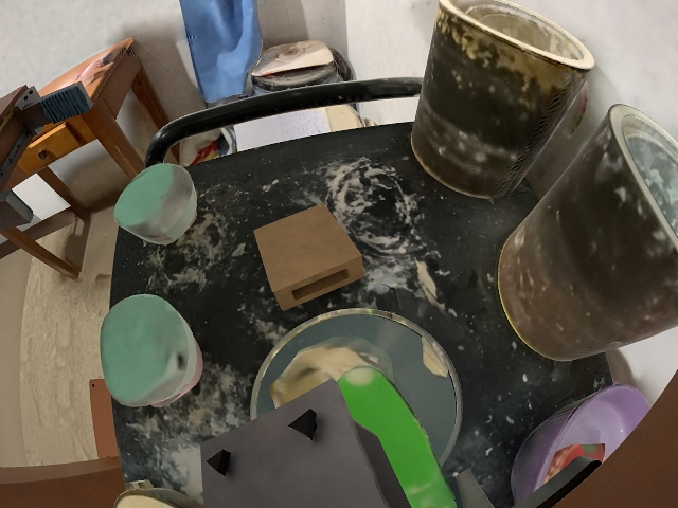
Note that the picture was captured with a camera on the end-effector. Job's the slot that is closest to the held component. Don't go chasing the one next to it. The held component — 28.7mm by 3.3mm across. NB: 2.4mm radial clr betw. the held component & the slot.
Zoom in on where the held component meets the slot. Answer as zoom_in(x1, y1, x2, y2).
zoom_in(170, 148, 530, 508)
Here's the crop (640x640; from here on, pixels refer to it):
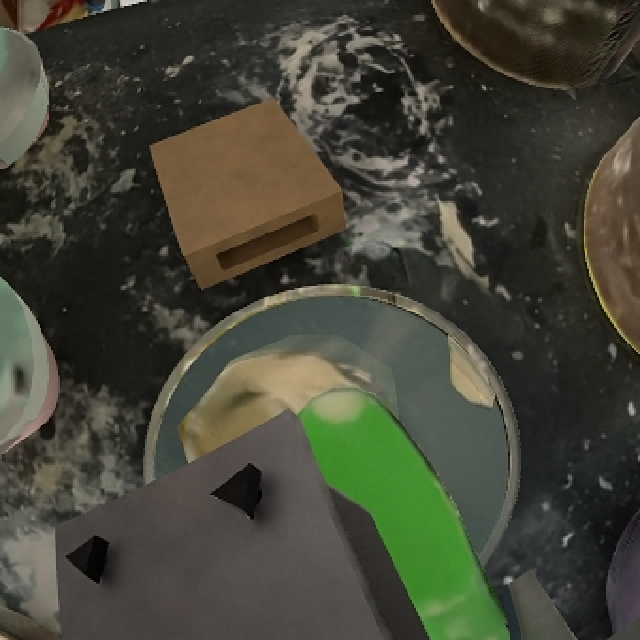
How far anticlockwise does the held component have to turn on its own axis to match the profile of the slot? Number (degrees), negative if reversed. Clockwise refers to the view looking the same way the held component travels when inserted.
+15
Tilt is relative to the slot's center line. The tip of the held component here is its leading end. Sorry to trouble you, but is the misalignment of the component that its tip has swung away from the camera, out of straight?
No
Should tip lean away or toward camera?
away
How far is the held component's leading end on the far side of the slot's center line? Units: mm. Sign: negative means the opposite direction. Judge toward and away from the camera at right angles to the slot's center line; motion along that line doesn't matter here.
0.0
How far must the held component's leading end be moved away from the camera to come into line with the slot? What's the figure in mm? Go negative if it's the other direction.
0.0
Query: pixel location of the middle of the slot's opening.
(269, 242)
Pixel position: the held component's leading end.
(325, 391)
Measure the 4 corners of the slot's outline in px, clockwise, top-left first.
(215, 254), (316, 212), (320, 230), (222, 271)
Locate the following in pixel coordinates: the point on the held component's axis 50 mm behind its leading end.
(425, 569)
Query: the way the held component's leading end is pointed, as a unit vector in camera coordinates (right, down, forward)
[-0.42, -0.67, 0.61]
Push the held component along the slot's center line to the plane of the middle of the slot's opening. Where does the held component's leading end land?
(255, 249)
